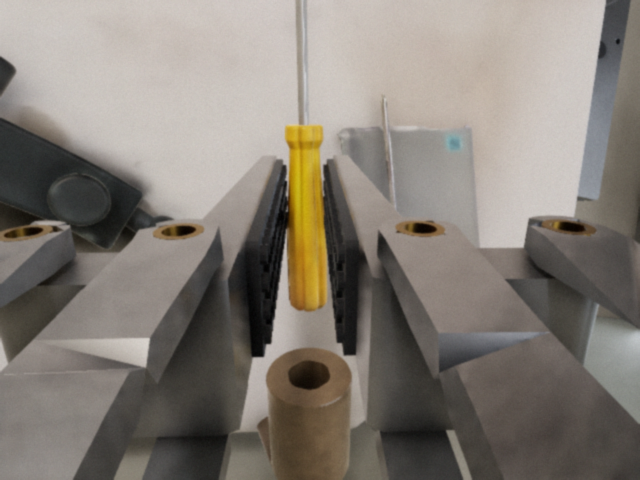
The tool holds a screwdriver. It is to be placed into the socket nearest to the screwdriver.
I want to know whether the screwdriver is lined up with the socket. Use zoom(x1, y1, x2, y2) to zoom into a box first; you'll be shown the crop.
zoom(180, 160, 490, 470)
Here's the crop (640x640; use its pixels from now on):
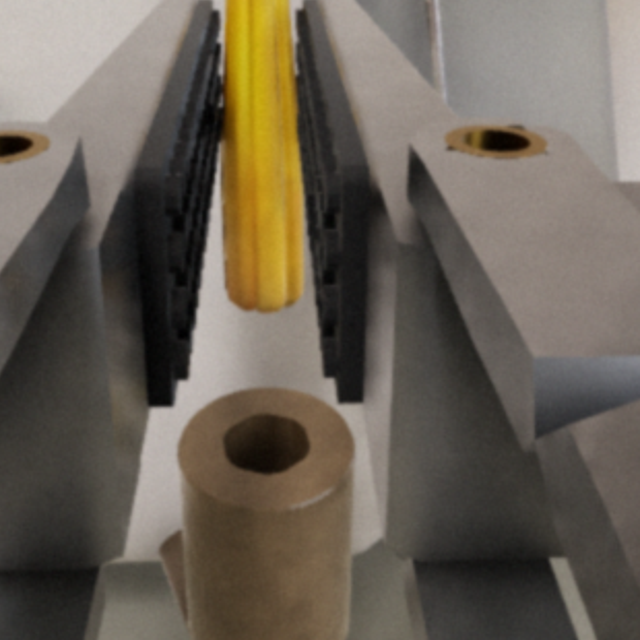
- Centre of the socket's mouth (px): [266, 442]
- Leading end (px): [264, 300]
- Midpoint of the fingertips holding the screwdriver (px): [258, 68]
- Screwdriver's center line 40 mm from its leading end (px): [258, 54]
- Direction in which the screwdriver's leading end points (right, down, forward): [0.01, 0.95, 0.32]
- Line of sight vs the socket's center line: 49°
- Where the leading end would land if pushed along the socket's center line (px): [266, 441]
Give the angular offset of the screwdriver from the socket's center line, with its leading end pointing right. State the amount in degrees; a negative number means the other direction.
+1
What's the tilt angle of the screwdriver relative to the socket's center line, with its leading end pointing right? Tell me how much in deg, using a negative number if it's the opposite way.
+1
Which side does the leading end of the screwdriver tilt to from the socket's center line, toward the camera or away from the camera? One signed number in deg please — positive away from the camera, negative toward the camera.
-6
